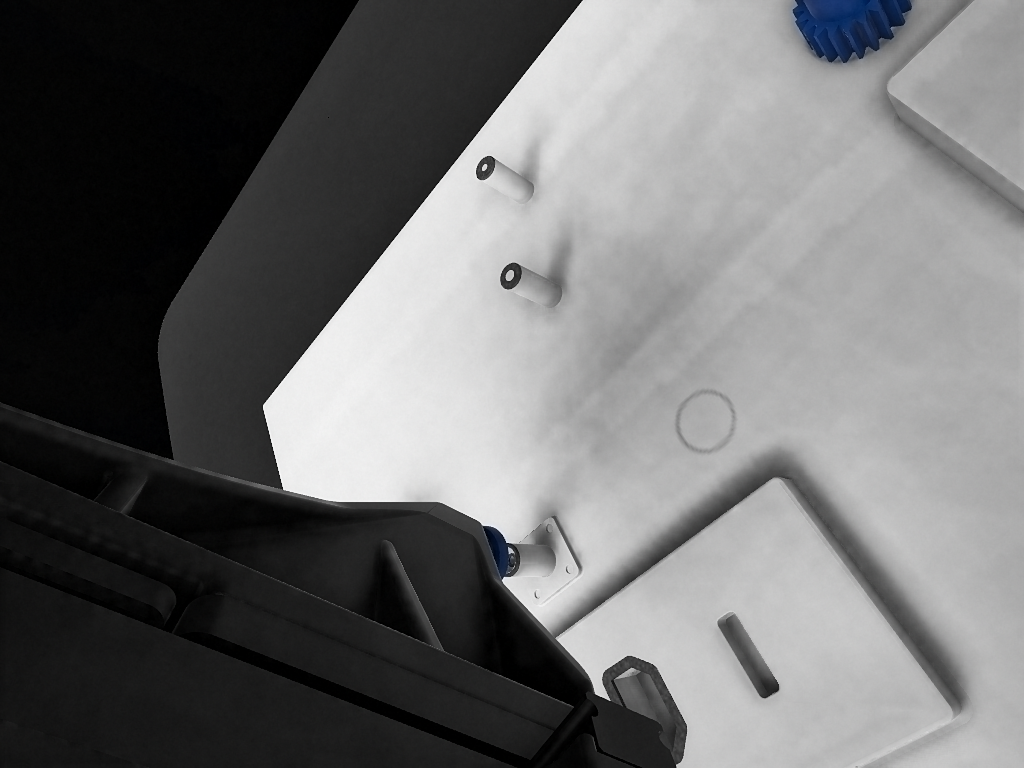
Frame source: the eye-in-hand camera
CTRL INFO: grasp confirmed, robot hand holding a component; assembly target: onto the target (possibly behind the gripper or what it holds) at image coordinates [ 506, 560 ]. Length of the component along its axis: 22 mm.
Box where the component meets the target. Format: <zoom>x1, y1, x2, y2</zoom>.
<zoom>450, 480, 590, 620</zoom>
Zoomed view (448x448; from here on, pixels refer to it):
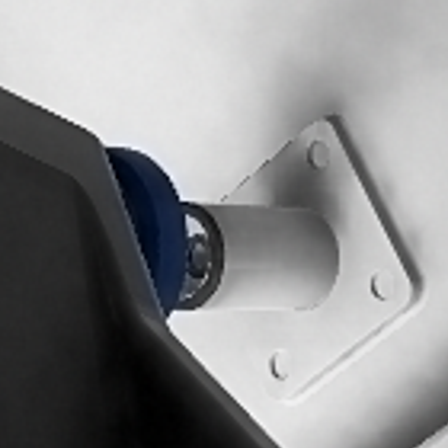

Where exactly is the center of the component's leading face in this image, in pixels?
[118, 248]

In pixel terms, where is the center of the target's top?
[179, 256]

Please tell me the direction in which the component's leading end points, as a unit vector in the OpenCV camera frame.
[0.66, 0.21, 0.72]

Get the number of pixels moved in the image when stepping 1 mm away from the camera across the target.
9.5

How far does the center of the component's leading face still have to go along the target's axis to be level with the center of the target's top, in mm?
11.9 mm

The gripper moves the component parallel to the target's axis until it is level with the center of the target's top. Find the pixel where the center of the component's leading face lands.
[223, 251]

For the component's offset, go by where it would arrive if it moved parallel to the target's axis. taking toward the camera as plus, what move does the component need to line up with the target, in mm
-4.6 mm

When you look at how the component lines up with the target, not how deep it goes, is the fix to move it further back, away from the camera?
Yes
